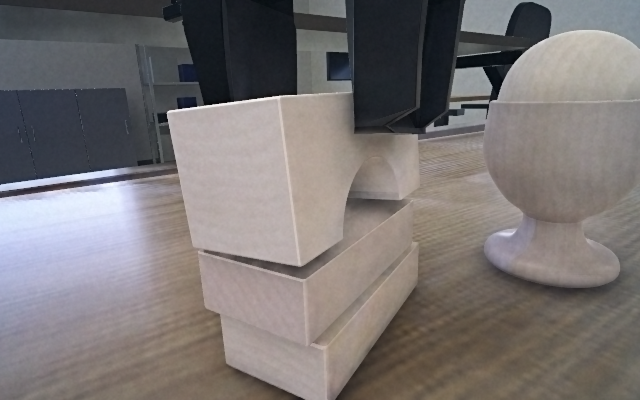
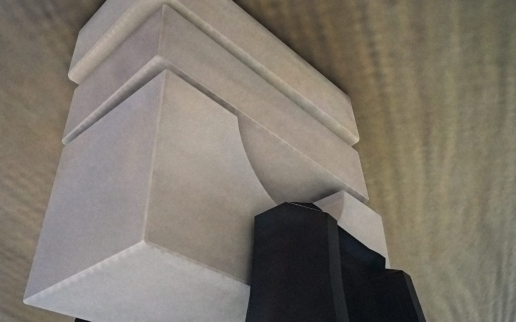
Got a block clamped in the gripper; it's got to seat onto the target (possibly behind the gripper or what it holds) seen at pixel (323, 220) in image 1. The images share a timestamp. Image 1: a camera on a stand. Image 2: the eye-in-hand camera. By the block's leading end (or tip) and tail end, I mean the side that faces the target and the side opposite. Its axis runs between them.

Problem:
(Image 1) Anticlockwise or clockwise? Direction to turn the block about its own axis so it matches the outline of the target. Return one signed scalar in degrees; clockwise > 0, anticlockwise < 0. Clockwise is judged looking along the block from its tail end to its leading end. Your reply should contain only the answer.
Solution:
-0.8
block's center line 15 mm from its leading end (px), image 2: (238, 252)
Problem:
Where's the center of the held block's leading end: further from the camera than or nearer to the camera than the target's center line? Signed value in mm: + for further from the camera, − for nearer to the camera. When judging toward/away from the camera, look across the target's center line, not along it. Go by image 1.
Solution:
-2
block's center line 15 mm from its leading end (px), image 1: (319, 155)
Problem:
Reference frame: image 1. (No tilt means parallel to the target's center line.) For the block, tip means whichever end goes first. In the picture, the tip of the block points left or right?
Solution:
right
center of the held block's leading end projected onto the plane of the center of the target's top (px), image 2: (238, 174)
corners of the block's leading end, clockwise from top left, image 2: (62, 146), (166, 66), (382, 215), (281, 253)
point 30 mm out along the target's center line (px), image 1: (319, 103)
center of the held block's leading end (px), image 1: (325, 213)
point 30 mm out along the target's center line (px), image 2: (234, 317)
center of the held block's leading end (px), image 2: (239, 184)
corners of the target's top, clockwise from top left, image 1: (194, 250), (332, 189), (415, 199), (304, 280)
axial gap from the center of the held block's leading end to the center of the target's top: 2 mm
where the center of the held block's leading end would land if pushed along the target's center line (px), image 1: (325, 222)
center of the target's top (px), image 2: (230, 175)
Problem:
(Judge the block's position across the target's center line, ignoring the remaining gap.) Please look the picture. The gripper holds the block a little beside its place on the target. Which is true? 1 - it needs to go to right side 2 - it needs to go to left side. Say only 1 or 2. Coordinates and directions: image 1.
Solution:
2
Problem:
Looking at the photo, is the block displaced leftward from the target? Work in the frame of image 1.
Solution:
No
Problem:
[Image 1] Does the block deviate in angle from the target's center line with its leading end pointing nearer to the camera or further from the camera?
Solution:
nearer
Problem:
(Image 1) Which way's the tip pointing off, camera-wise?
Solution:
Toward the camera.
